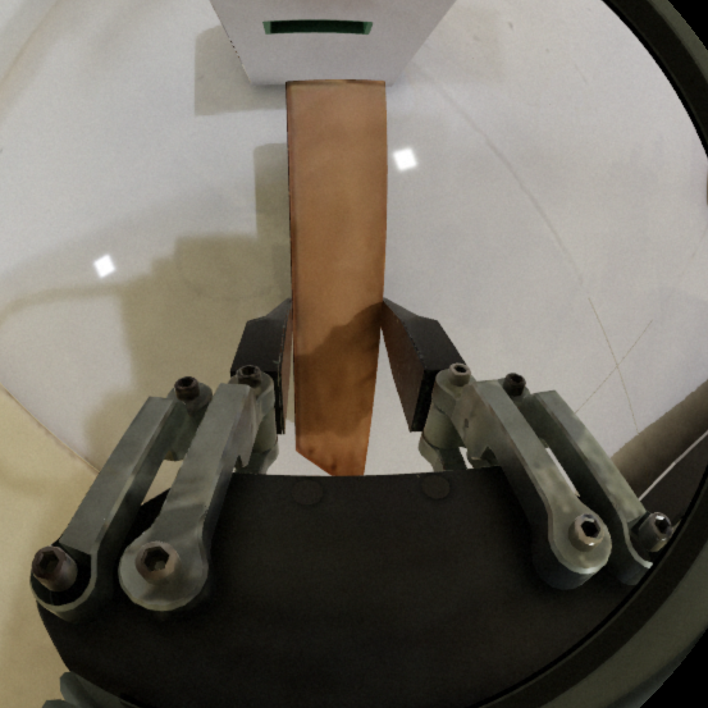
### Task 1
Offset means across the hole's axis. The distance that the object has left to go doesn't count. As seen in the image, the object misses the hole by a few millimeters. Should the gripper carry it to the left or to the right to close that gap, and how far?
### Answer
To the left, 5.2 mm
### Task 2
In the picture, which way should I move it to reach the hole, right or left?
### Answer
left
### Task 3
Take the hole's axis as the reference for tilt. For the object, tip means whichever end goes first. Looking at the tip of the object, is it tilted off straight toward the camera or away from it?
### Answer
Toward
